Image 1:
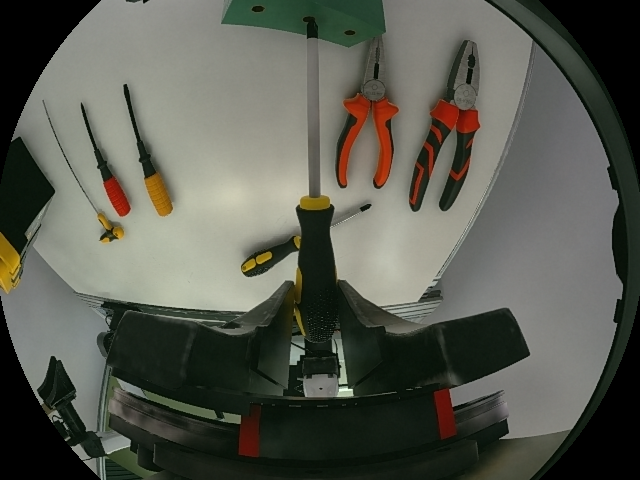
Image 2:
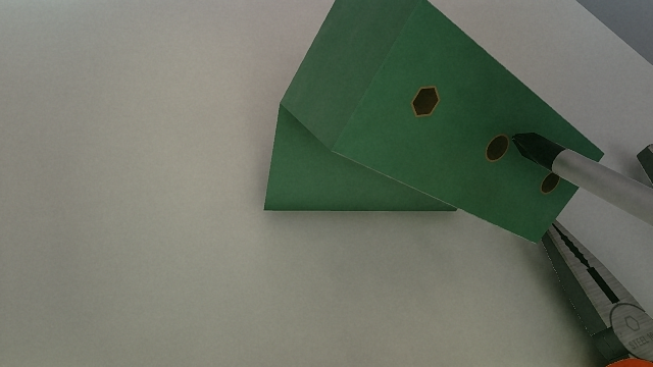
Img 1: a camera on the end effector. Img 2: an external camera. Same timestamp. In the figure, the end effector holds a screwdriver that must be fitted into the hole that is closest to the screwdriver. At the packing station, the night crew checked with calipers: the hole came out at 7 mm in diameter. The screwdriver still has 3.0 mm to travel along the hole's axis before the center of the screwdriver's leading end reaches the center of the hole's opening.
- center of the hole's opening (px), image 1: (308, 19)
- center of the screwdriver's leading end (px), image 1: (312, 19)
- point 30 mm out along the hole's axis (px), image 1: (309, 62)
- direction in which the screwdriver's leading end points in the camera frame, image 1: [-0.01, -0.92, -0.39]
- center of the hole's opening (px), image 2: (497, 148)
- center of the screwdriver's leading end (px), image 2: (514, 137)
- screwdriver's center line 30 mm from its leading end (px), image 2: (627, 194)
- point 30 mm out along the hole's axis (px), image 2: (602, 204)
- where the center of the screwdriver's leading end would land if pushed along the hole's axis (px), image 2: (505, 133)
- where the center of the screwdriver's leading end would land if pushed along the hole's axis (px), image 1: (312, 15)

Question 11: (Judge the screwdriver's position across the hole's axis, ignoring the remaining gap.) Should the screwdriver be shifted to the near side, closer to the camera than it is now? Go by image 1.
No

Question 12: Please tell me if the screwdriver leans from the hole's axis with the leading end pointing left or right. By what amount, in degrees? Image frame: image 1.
right, 0.3°

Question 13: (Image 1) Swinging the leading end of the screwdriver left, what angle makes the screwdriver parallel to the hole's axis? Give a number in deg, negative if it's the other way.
0.3

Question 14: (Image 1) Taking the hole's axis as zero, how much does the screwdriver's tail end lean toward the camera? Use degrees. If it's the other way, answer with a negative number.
-0.6

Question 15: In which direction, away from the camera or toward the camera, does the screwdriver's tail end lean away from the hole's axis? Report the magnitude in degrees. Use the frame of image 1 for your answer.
away, 0.6°
